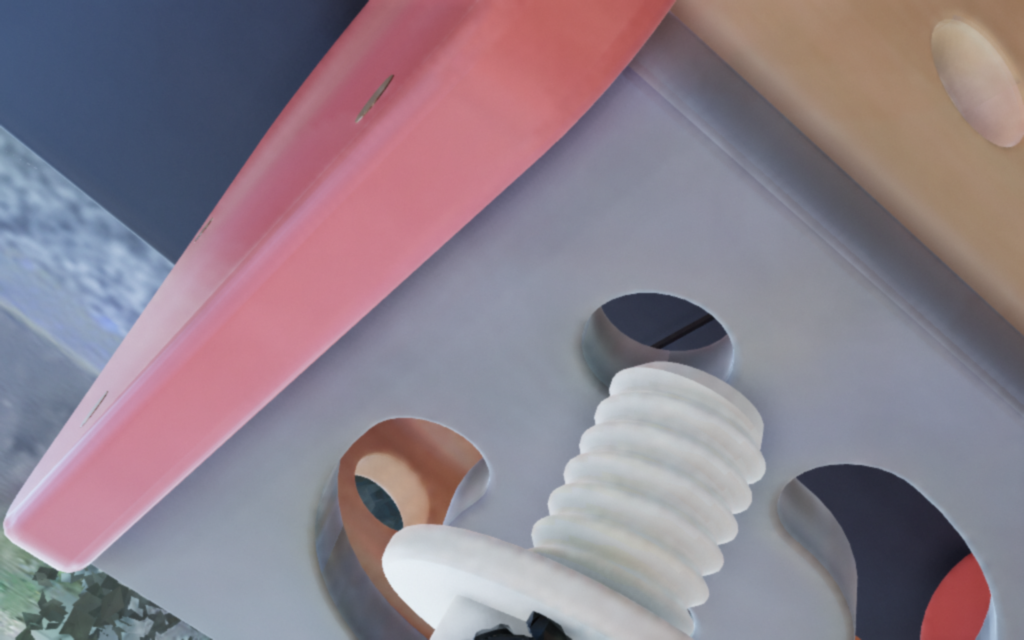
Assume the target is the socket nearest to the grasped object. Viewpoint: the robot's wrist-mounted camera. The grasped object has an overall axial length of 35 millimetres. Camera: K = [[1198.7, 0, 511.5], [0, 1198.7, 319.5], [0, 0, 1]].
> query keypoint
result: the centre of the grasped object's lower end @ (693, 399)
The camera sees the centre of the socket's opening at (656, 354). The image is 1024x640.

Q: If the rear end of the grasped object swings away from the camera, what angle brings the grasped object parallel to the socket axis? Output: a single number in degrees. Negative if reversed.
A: -18
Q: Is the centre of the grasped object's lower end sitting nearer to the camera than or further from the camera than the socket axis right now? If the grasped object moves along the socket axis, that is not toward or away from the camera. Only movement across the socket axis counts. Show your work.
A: Leading end at (693, 399), socket at (656, 354)
Gap along the axis ≈ 14.5 mm
Pushed straight in, it lands at (714, 293)
Its miss has a component of 71.6 px nearer to the camera
Scale that way ≈ 7.46 px/mm
Offset = 71.6 / 7.46 = 9.6 mm
Answer: nearer
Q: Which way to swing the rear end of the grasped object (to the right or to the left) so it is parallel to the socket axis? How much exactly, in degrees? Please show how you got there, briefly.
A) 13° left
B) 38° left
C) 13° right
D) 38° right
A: Leading end at (693, 399)
20 mm back along its center line: (593, 601)
If it were straight, that would be at (657, 587)
The difference has a component of 59.6 px to the left
At about 12.98 px/mm, that's 59.6 / 12.98 = 4.6 mm
Its rear end leans asin(4.6 / 20) = 13° that way, so its leading end points to the right
Answer: C
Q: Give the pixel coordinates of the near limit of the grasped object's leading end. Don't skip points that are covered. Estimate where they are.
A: (697, 362)
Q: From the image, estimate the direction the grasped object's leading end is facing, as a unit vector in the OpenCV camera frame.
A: [0.47, -0.78, 0.42]
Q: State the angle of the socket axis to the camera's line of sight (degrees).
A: 44°
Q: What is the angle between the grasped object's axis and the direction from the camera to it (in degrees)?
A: 65°
